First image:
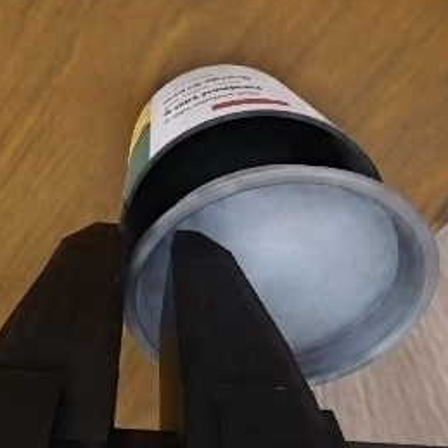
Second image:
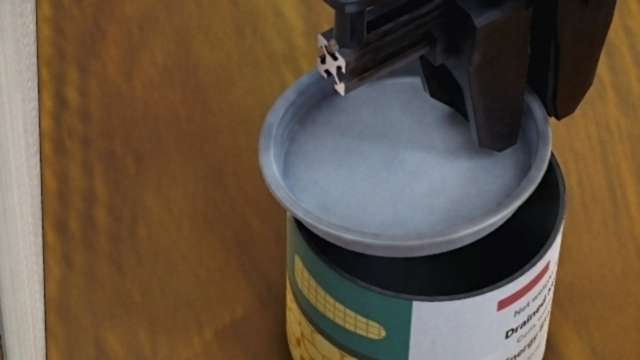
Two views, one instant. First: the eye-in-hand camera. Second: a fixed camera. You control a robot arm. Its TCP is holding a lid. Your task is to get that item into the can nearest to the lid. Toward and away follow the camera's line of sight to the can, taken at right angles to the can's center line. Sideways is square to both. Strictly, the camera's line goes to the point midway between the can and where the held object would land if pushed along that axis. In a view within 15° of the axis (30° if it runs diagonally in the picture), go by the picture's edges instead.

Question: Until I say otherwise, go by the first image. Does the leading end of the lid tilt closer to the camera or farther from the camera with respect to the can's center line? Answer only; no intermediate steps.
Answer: Closer
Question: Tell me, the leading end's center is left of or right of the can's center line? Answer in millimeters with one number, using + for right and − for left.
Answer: 0
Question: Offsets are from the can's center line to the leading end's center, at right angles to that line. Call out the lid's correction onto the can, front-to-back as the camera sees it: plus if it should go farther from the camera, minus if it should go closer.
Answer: -5 mm
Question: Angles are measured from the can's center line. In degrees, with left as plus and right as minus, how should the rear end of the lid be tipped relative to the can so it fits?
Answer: -3.0°
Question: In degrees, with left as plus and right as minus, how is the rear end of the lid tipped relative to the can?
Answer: +3.0°
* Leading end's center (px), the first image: (267, 272)
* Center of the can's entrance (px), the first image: (253, 238)
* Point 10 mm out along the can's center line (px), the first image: (263, 264)
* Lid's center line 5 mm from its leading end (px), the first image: (273, 289)
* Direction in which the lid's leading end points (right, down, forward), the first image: [-0.02, -0.48, 0.88]
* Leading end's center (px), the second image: (406, 165)
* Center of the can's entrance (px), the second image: (426, 190)
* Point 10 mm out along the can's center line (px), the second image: (428, 162)
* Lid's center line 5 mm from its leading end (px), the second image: (405, 149)
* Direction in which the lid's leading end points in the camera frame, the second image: [0.07, 0.71, 0.70]
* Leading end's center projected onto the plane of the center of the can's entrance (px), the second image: (404, 183)
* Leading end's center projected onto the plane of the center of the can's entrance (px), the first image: (261, 255)
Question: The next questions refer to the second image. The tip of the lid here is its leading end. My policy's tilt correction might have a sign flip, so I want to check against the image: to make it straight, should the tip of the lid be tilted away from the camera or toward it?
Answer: The tip should be tilted away from the camera.
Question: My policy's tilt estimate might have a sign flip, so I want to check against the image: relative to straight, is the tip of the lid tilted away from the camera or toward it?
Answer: The tip is tilted toward the camera.
